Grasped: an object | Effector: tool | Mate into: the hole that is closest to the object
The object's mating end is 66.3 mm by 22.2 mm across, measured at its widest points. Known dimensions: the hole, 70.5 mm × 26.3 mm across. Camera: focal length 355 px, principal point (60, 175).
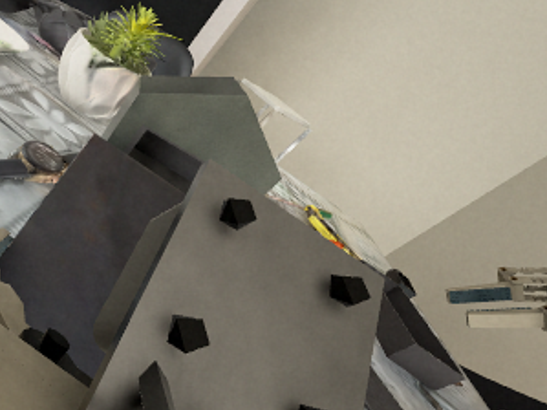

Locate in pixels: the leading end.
(132, 175)
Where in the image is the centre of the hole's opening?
(180, 172)
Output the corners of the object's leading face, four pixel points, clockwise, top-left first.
(94, 131), (190, 196), (168, 217), (79, 156)
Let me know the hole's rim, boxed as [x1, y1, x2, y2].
[124, 129, 239, 212]
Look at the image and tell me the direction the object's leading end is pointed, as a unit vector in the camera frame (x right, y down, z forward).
[0.44, -0.56, 0.70]
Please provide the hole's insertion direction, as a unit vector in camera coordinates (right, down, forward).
[0.22, -0.48, 0.85]
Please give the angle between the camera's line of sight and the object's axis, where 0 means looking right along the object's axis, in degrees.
39
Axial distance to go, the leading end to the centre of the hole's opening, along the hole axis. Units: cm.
2.74 cm
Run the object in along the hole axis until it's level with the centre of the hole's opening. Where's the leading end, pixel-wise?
(134, 155)
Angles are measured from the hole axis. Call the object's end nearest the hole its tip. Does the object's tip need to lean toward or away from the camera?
It needs to lean away from the camera.
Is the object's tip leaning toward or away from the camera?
It's leaning toward the camera.
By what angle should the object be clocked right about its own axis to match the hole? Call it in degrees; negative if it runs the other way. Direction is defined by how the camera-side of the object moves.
1
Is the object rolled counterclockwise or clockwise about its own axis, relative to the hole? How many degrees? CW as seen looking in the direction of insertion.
1° counterclockwise
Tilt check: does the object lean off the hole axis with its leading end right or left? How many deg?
15° right
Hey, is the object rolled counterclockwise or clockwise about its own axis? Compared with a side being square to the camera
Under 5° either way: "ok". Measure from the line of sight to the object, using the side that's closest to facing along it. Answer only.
clockwise
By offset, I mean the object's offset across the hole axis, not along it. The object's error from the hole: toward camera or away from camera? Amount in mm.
Toward camera, 13.9 mm.
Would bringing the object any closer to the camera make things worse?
Yes
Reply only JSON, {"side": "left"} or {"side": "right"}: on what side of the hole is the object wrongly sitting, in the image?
{"side": "left"}
